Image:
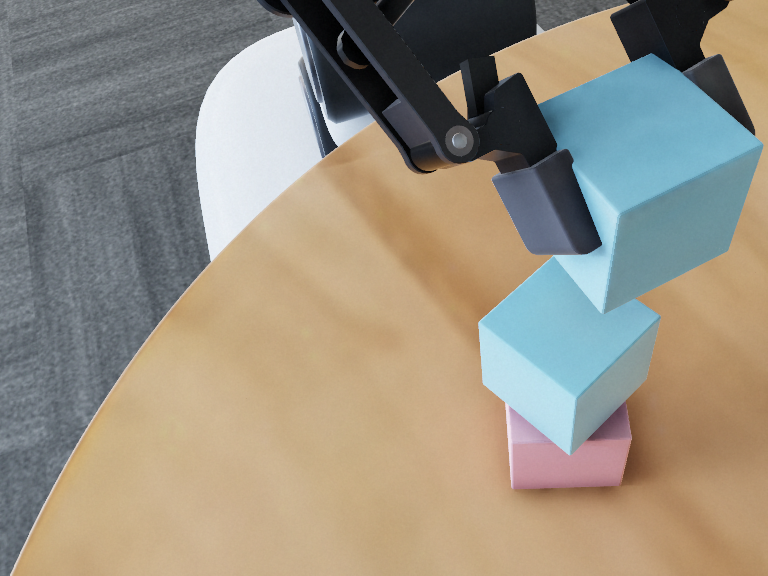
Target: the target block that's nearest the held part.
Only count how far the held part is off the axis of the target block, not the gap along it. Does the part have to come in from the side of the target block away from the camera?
Yes
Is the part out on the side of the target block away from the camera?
Yes
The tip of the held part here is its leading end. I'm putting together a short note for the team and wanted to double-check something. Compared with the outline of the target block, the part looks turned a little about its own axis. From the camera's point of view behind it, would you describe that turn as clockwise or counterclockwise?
Clockwise
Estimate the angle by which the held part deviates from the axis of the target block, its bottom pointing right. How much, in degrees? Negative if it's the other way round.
-1
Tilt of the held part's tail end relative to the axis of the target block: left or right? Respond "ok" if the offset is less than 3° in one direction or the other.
ok
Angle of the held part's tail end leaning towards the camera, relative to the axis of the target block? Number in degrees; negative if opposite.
0
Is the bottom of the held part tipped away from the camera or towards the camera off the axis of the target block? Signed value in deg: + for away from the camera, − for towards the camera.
0
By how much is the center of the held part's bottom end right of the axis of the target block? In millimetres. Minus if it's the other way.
+8.9
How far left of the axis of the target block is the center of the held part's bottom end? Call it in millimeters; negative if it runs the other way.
-8.9
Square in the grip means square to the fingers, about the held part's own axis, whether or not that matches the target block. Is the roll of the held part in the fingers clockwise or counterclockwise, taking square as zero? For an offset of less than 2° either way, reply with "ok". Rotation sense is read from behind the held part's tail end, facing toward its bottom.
Clockwise
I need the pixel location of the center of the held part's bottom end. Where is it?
[620, 233]
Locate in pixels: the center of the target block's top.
[568, 318]
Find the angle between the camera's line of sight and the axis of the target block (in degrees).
33°
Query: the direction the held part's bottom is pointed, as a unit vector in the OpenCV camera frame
[0.11, 0.58, 0.81]
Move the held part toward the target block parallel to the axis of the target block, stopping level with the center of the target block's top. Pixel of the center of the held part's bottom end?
[609, 312]
